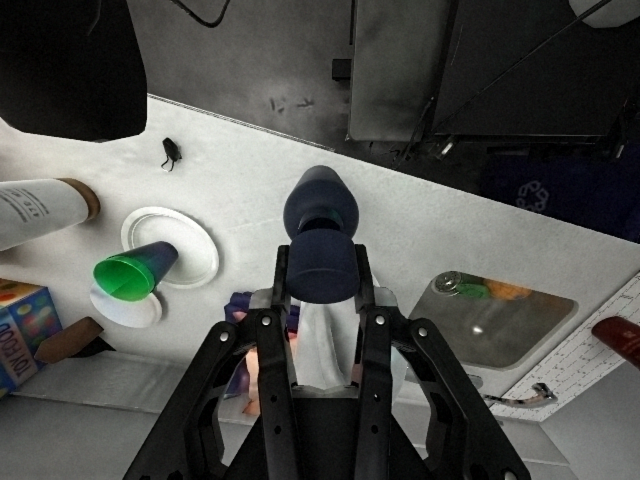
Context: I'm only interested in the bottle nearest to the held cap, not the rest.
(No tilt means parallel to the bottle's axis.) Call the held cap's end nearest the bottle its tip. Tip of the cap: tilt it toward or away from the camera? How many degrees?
Away, 24.9°

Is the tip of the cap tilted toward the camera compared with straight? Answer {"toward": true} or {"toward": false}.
{"toward": true}

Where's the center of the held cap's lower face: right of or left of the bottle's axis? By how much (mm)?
right, 0.3 mm
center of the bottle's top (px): [321, 238]
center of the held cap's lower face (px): [322, 249]
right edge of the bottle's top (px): [346, 237]
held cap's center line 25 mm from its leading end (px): [322, 284]
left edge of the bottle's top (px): [296, 239]
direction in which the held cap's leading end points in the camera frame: [0.00, -0.76, 0.65]
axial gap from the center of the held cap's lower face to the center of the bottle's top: 17.9 mm
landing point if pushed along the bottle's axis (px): [321, 238]
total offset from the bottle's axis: 0.4 mm
